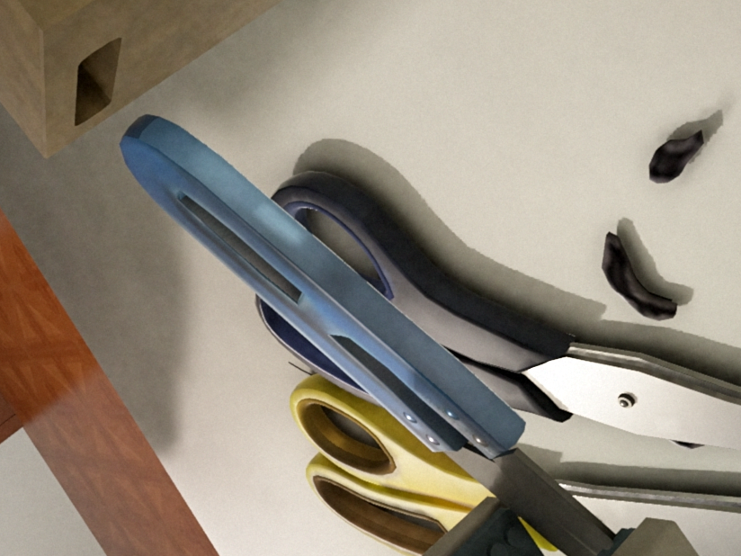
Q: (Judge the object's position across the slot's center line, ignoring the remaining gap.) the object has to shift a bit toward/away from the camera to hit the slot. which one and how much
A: away, 4.1 mm

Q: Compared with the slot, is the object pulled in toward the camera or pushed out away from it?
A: Pulled in

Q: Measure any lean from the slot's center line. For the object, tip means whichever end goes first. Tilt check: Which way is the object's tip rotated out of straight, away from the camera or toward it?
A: The tip is rotated 2° toward the camera.

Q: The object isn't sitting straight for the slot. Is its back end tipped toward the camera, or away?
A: Away

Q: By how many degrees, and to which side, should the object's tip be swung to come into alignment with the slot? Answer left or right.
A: 10 degrees, right
